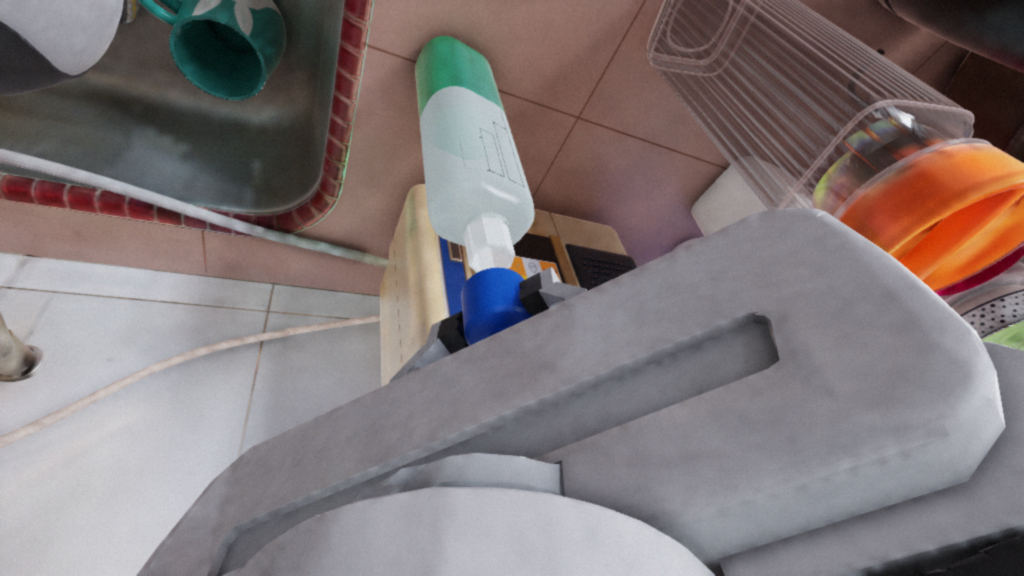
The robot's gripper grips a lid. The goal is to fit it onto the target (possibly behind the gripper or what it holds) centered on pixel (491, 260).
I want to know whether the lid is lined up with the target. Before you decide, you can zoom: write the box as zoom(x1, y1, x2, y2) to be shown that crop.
zoom(380, 150, 580, 350)
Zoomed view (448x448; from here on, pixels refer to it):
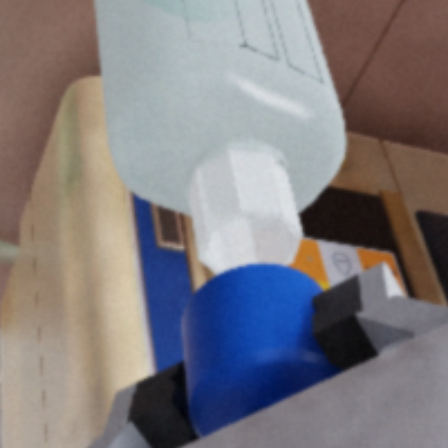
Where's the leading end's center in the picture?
(256,319)
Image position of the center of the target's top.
(250,247)
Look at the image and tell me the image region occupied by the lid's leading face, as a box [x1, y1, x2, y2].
[181, 261, 330, 372]
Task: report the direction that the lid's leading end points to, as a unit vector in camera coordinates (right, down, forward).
[-0.14, -0.66, 0.74]
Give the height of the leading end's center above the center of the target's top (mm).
30.2
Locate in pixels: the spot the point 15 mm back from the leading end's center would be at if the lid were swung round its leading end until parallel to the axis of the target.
(269,382)
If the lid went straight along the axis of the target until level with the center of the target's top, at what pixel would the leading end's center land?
(234,208)
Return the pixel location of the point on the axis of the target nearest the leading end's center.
(273,355)
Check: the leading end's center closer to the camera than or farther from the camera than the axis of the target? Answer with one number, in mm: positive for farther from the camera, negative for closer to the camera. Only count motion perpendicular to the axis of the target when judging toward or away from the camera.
-12.9
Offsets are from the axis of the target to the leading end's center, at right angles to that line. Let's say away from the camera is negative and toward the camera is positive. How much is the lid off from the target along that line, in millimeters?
+12.9 mm
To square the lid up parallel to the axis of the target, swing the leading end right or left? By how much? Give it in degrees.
1° left
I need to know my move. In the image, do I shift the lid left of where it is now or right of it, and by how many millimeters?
Right of it, 1.7 mm
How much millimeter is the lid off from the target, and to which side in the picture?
1.7 mm to the left
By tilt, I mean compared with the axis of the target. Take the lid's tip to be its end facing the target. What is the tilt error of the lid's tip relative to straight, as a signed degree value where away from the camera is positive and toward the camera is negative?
+10°
